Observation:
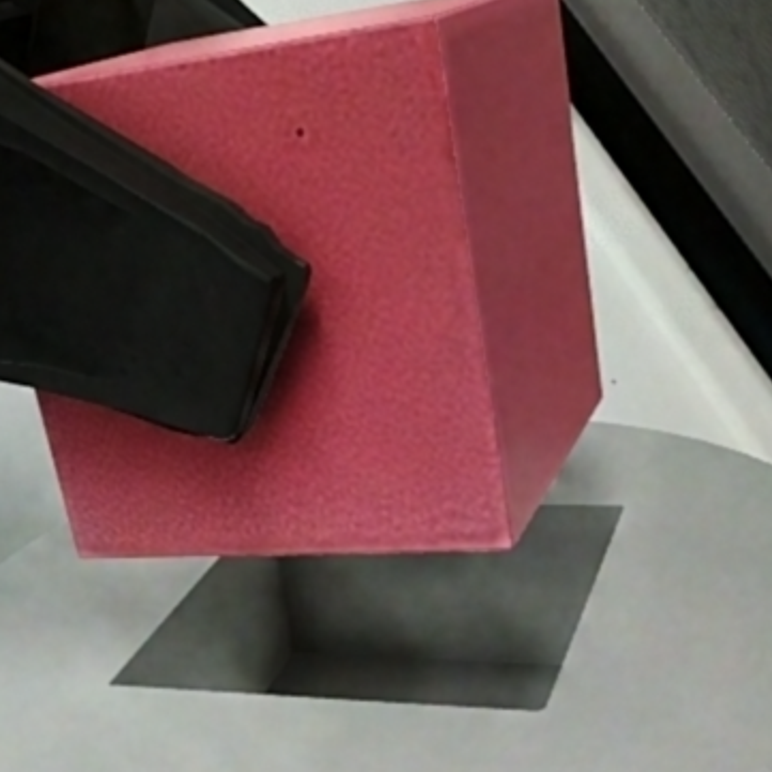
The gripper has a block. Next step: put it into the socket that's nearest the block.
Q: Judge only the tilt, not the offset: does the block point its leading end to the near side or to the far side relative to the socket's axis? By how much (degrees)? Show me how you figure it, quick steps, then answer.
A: Leading end at [357, 474]
50 mm back along its center line: [296, 112]
If it were straight, that would be at [304, 113]
The difference has a component of 3.9 px to the far side
At about 1.16 px/mm, that's 3.9 / 1.16 = 3.4 mm
Its back end leans asin(3.4 / 50) = 4° that way, so its leading end points to the near side
Final answer: near side, 4°

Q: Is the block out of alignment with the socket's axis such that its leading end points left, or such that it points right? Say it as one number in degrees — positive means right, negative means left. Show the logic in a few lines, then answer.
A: Leading end at [357, 474]
50 mm back along its center line: [296, 112]
If it were straight, that would be at [304, 113]
The difference has a component of 8.3 px left
At about 7.79 px/mm, that's 8.3 / 7.79 = 1.1 mm
Its back end leans asin(1.1 / 50) = 1° that way, so its leading end points right
Final answer: 1
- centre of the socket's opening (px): [381, 589]
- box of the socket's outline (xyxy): [105, 502, 625, 712]
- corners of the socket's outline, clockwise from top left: [267, 502], [625, 505], [544, 712], [105, 685]
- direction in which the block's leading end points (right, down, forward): [0.17, 0.90, 0.39]
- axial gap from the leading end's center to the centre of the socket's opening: 18.8 mm
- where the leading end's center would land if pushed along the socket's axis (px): [374, 590]
